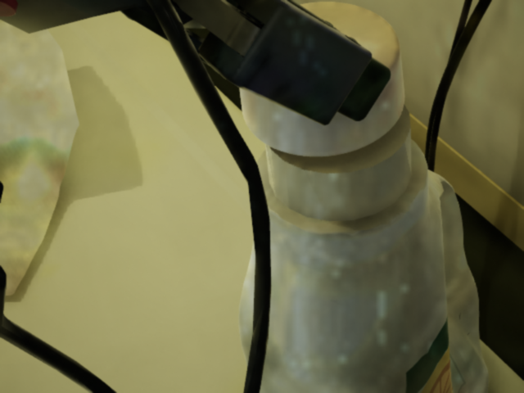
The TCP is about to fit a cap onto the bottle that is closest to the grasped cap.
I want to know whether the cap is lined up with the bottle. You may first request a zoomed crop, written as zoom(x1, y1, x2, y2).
zoom(160, 0, 440, 280)
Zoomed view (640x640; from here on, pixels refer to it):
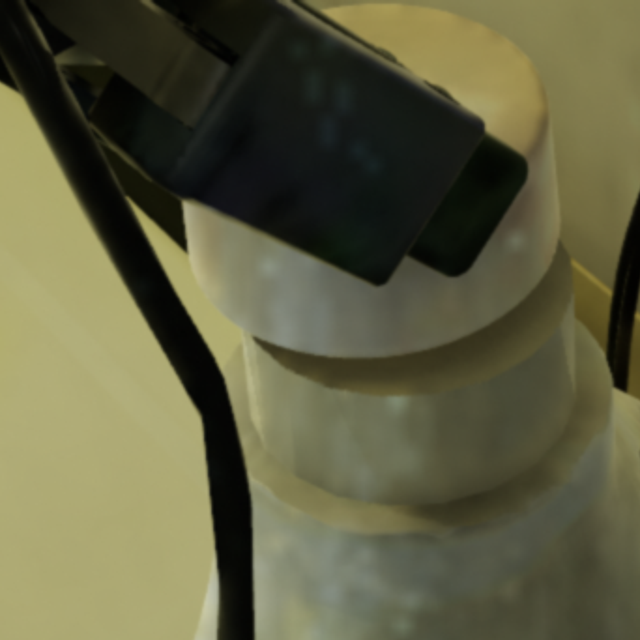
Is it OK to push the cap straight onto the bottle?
No. Shift the cap 4.5 mm to the right and 7.9 mm nearer to the camera. Then guide it straight on.
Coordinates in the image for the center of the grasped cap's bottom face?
(374, 238)
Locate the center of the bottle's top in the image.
(404, 282)
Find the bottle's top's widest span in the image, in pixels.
336 px
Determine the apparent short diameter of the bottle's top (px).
216 px
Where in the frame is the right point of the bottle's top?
(574, 271)
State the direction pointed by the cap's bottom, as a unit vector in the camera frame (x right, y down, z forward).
[0.11, 0.72, 0.68]
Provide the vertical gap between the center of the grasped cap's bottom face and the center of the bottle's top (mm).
3.3 mm
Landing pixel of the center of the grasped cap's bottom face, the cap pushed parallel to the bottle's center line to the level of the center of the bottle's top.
(375, 253)
